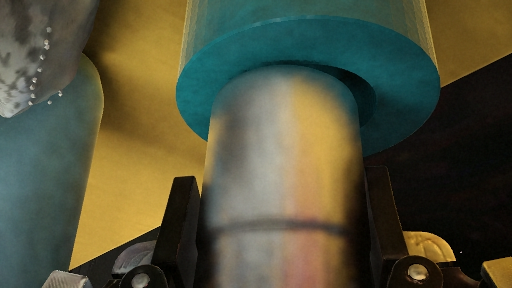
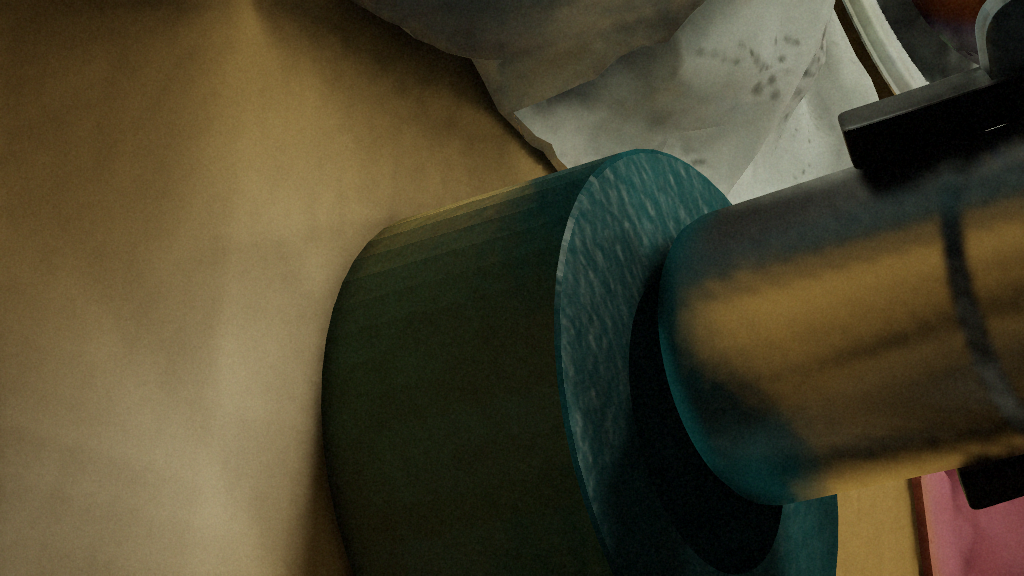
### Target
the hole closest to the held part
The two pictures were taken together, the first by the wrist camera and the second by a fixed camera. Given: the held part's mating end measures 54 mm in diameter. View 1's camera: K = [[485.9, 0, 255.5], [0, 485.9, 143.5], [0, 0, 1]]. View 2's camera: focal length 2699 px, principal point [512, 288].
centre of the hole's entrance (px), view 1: [304, 108]
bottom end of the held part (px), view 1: [284, 103]
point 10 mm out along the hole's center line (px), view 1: [305, 131]
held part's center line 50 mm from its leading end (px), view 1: [282, 232]
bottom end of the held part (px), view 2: [722, 364]
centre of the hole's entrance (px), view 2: [709, 420]
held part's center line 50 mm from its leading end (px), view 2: [981, 296]
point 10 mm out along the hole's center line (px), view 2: [759, 408]
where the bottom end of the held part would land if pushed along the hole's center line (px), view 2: [711, 367]
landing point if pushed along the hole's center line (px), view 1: [284, 98]
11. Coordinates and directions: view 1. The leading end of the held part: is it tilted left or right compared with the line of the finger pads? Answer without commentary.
right
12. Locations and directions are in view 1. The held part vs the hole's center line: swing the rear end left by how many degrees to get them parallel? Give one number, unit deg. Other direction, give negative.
-1
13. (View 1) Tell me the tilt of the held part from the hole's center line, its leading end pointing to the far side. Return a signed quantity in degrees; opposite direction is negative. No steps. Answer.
1
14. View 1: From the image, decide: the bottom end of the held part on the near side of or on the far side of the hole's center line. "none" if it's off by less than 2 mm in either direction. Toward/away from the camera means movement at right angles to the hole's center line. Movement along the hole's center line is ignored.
near side
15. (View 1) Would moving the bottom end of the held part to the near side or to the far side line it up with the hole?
far side
